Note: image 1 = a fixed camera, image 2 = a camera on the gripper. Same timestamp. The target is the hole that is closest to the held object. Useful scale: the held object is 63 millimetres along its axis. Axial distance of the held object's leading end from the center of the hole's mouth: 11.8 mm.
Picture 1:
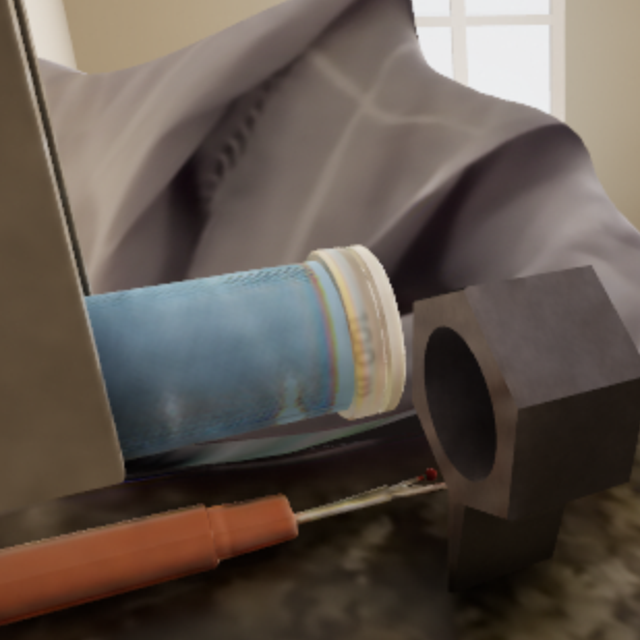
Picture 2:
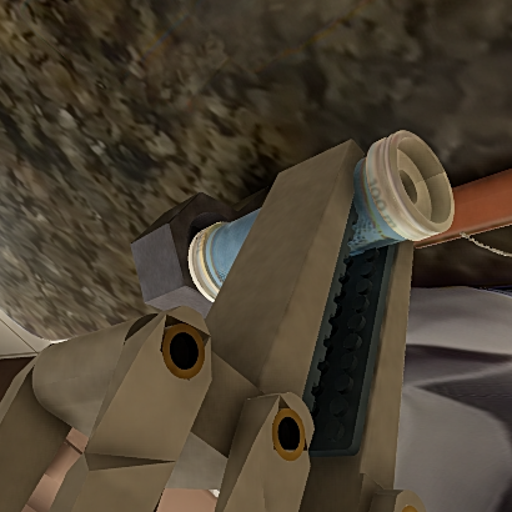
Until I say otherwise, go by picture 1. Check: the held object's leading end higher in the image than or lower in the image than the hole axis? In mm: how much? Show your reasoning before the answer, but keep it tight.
Leading end at [375, 328], hole at [457, 404]
Gap along the axis ≈ 11.8 mm
Pushed straight in, it lands at [462, 311]
Its miss has a component of 89.6 px up in the image
Scale that way ≈ 7.51 px/mm
Offset = 89.6 / 7.51 = 11.9 mm
Final answer: 11.9 mm higher
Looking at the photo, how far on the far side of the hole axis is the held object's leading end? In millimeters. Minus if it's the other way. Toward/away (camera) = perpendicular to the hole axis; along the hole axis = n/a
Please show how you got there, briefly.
Picture 1: leading end at [375, 328], hole at [457, 404]
Picture 2: leading end at [218, 266], hole at [217, 248]
Let g be the gap along the axis, d the offset away from picture 1's camera, and s the offset downward in picture 1
s ≈ -11.9 mm
In picture 1 it looks 7.4 mm out along the axis: 0.92 g + 0.39 d + 0.02 s = 7.4
In picture 2 it looks 4.3 mm across the axis (down is positive): 0.62 d - 0.78 s = 4.3
Solving: g = 11.7 mm, d = -8.0 mm
Final answer: -8.0
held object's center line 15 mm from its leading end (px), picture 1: [251, 351]
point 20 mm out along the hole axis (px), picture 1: [316, 439]
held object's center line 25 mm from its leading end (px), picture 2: [287, 237]
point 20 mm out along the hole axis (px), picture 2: [264, 226]
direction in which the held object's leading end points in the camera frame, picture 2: [-0.64, 0.34, 0.68]
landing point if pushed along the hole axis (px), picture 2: [191, 278]
